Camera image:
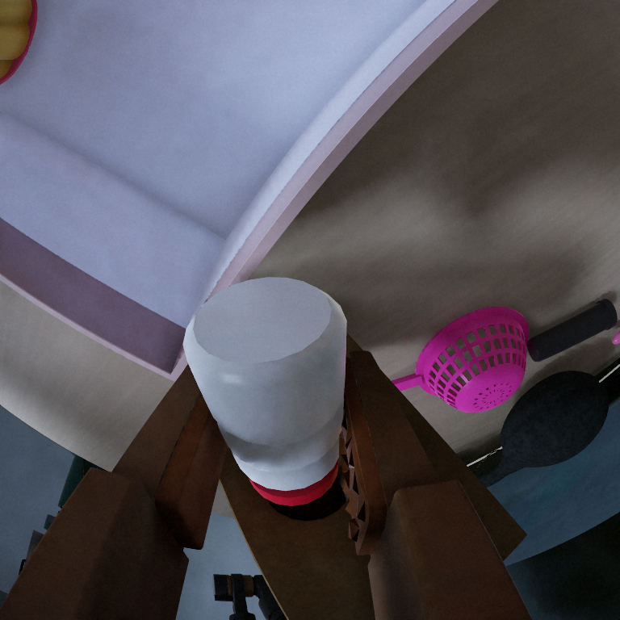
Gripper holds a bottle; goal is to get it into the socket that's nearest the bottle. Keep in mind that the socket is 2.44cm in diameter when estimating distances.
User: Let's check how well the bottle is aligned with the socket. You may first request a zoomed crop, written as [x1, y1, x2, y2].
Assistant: [120, 260, 470, 610]
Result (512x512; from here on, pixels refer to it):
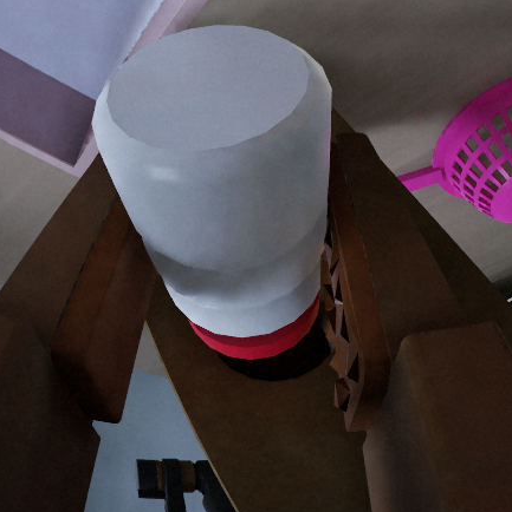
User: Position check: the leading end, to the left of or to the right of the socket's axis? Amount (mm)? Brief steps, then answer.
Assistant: Leading end at (253,300), socket at (273,316)
Gap along the axis ≈ 10.6 mm
Pushed straight in, it lands at (255,322)
Its miss has a component of 17.8 px to the left
Scale that way ≈ 5.66 px/mm
Offset = 17.8 / 5.66 = 3.1 mm
Final answer: left, 3.1 mm
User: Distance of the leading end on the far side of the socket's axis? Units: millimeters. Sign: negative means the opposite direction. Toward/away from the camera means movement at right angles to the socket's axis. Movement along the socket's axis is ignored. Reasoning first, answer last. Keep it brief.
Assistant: Leading end at (253,300), socket at (273,316)
Gap along the axis ≈ 10.6 mm
Pushed straight in, it lands at (255,322)
Its miss has a component of 4.6 px nearer to the camera
Scale that way ≈ 5.05 px/mm
Offset = 4.6 / 5.05 = 0.9 mm
Final answer: -0.9
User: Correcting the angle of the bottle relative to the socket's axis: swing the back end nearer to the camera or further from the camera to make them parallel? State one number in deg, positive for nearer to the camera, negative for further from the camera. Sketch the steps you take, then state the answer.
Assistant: If it were straight, the bottle would be seen about 23° from end-on
It's seen about 26° from end-on
Its back end leans 26 - 23 = 3° further from the camera, so its leading end points nearer to the camera
Final answer: +3
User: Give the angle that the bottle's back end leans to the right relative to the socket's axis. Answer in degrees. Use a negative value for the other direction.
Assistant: -3
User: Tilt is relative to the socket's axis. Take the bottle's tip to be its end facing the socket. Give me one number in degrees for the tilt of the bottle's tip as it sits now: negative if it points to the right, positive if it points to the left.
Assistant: -3°
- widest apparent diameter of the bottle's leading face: 132 px
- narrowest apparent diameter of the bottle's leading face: 114 px
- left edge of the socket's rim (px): (204,320)
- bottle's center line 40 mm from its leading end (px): (212,111)
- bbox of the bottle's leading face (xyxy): [187, 245, 320, 361]
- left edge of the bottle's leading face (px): (187,304)
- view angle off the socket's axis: 21°
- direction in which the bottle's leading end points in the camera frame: [0.05, 0.80, 0.59]
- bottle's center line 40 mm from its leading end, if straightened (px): (232,123)
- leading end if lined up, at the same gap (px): (272,293)
